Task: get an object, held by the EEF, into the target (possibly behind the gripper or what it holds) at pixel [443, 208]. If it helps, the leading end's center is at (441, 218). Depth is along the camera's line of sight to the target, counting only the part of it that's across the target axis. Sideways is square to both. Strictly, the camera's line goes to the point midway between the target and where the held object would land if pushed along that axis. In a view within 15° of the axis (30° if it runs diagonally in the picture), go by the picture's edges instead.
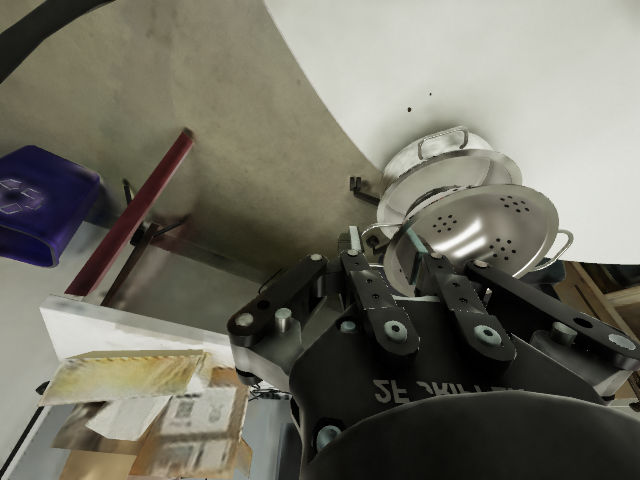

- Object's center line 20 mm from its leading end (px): (451, 235)
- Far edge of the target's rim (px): (455, 240)
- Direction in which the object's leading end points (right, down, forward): [0.02, -0.65, 0.76]
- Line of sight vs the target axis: 49°
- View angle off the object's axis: 43°
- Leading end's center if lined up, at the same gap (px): (446, 216)
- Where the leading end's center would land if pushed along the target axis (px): (438, 211)

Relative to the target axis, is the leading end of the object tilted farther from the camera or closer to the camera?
Farther

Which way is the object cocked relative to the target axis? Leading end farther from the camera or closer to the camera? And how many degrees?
8° farther

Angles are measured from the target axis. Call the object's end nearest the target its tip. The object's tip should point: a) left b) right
b

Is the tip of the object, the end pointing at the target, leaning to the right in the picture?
No

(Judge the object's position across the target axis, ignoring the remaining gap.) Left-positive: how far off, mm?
4 mm

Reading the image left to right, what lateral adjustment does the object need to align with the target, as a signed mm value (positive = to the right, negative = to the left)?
+4 mm
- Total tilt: 11°
